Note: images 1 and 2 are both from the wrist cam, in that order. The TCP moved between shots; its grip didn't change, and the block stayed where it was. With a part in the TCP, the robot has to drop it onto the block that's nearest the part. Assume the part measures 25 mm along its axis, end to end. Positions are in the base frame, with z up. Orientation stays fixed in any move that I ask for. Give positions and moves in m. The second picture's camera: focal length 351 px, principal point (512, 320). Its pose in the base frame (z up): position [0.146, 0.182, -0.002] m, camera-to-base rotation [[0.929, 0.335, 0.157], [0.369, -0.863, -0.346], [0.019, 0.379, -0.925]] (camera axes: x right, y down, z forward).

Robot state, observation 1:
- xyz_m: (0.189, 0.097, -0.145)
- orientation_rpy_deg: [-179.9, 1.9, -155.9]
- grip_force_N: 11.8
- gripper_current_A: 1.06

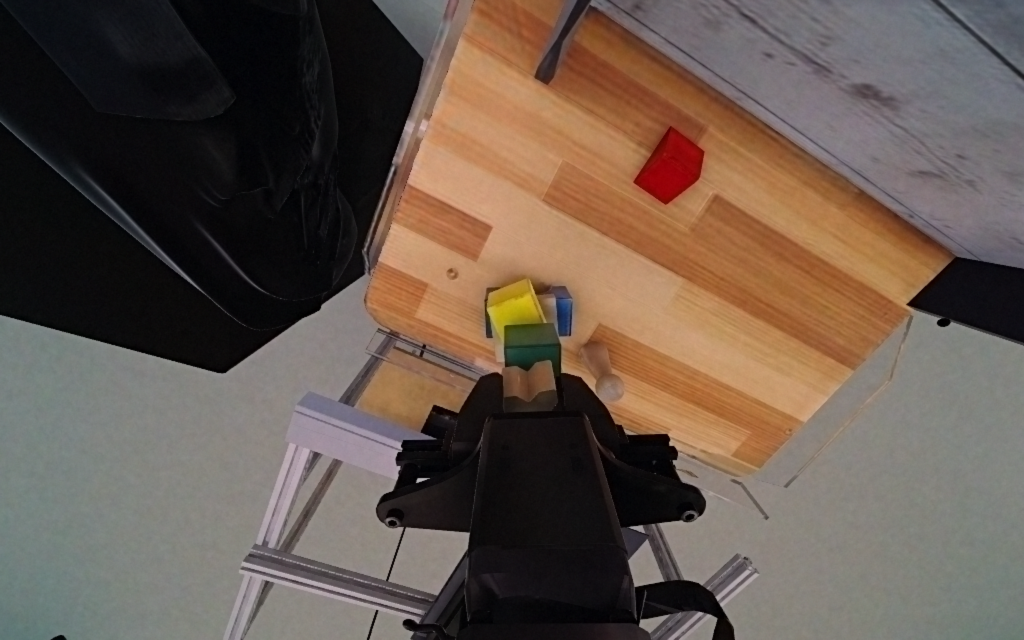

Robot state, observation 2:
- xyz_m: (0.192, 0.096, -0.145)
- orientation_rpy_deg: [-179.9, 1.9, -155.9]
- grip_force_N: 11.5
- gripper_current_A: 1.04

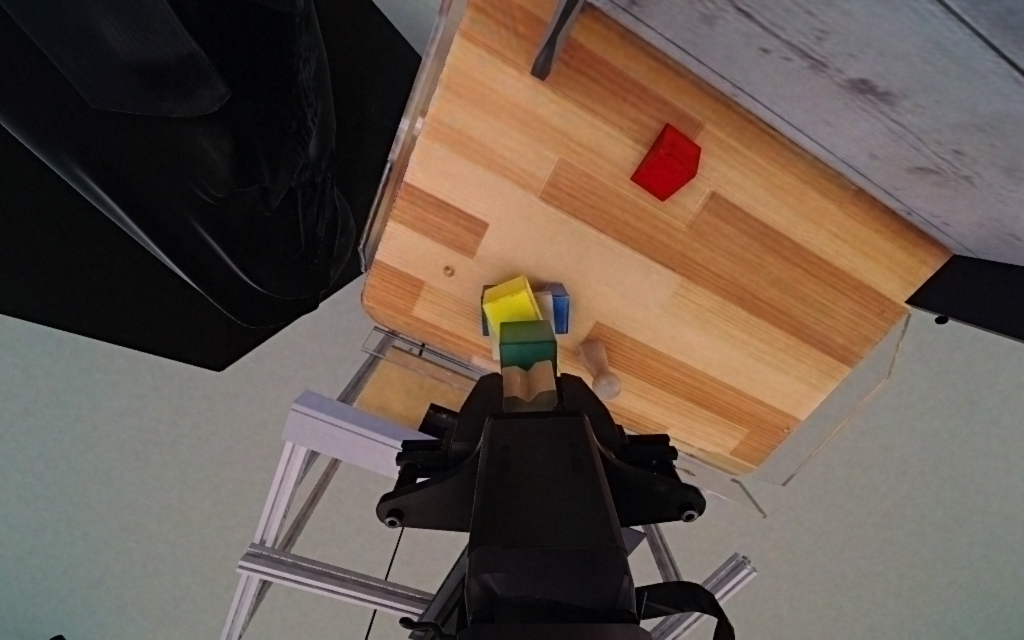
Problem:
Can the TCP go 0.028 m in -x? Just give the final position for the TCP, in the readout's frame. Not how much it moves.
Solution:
(0.164, 0.096, -0.145)
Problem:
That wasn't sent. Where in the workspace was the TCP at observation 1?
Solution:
(0.189, 0.097, -0.145)
